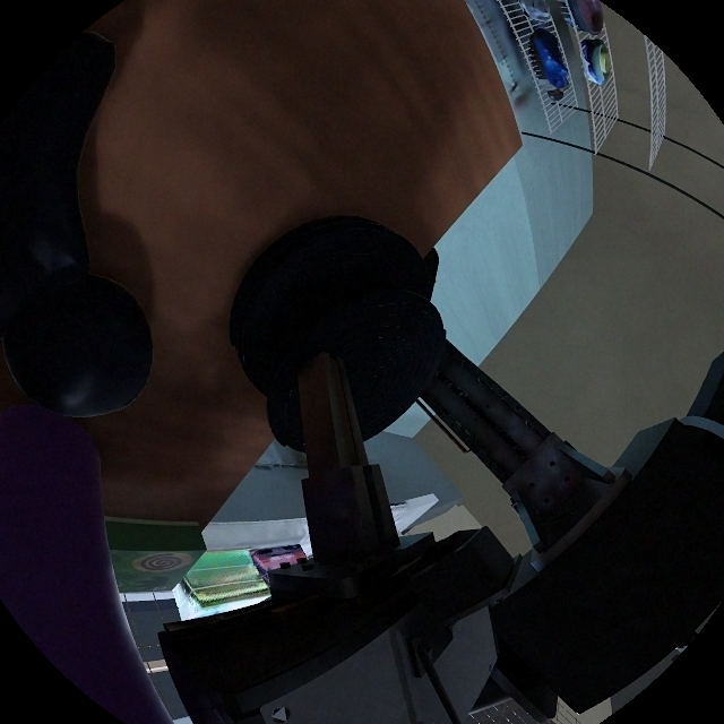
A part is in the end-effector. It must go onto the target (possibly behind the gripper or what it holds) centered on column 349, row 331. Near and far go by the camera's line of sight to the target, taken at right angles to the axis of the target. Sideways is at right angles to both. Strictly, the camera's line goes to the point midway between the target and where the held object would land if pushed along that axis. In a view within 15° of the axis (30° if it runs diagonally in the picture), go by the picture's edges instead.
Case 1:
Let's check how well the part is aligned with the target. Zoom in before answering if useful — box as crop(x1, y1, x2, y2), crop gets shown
crop(180, 140, 540, 500)
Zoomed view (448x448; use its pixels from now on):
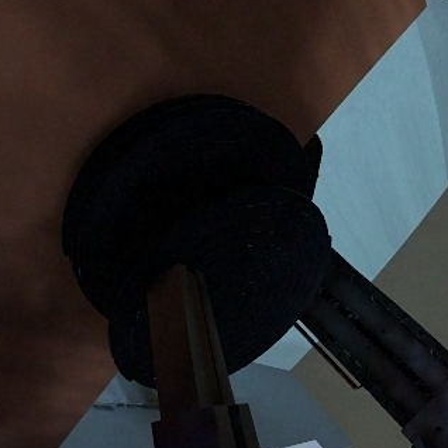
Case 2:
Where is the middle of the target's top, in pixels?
[211, 238]
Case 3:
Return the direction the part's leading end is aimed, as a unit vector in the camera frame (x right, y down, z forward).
[-0.53, -0.60, 0.60]
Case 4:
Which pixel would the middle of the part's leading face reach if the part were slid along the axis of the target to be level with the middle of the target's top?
[211, 279]
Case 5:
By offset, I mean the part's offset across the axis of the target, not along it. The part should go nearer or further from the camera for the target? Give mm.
Nearer, 21.6 mm.
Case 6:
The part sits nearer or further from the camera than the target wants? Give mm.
Further, 21.6 mm.
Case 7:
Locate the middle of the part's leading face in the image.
[231, 302]
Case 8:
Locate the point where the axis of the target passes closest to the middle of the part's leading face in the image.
[233, 260]
